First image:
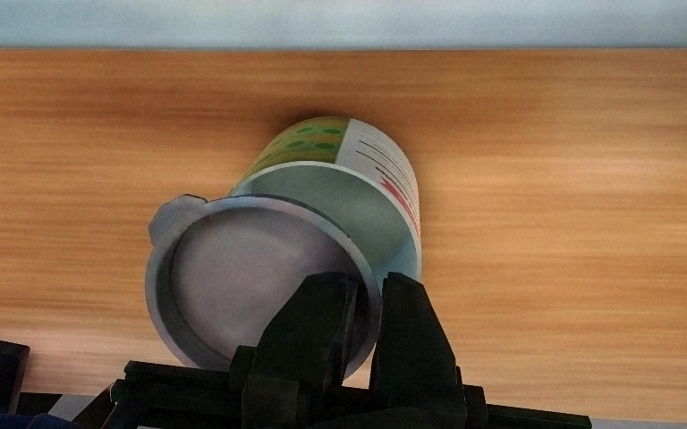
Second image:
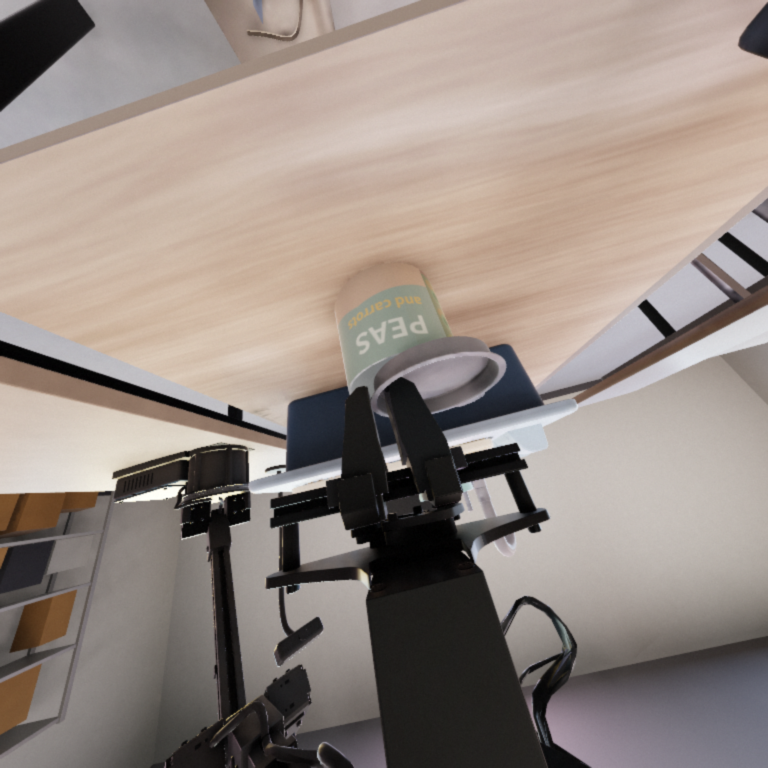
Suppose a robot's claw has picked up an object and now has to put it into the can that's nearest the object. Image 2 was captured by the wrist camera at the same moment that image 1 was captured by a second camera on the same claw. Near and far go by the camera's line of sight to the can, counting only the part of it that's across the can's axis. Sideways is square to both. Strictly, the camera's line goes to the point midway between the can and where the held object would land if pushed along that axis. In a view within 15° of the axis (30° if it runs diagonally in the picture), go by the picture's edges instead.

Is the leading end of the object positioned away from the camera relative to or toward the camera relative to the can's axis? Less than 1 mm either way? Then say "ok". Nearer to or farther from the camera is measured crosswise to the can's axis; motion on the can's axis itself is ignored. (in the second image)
Toward
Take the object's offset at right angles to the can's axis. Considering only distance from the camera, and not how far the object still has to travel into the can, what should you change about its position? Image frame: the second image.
Move it farther from the camera
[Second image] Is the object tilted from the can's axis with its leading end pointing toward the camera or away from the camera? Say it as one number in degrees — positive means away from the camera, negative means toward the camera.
2.4
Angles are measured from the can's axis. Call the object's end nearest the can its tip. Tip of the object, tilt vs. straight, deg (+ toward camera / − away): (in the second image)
-2.4°
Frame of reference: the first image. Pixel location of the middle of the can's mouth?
(312, 264)
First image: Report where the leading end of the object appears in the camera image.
(269, 286)
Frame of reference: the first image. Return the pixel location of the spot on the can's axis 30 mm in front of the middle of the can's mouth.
(293, 321)
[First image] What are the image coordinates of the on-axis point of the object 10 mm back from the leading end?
(262, 305)
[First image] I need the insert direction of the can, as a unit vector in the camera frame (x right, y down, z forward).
[0.10, -0.38, 0.92]
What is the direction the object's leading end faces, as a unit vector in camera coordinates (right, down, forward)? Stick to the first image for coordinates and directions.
[0.09, -0.42, 0.90]
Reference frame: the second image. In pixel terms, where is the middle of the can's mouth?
(406, 381)
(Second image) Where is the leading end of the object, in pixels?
(430, 374)
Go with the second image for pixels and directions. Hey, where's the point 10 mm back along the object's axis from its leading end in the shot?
(436, 391)
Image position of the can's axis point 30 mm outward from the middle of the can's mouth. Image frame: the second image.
(422, 435)
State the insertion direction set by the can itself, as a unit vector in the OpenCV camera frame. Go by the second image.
[-0.22, -0.88, 0.41]
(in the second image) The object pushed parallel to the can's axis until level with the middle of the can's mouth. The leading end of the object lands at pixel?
(429, 370)
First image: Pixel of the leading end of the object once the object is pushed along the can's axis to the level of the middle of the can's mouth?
(271, 283)
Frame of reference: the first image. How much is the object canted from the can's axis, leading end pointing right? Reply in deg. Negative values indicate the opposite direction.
-1.1
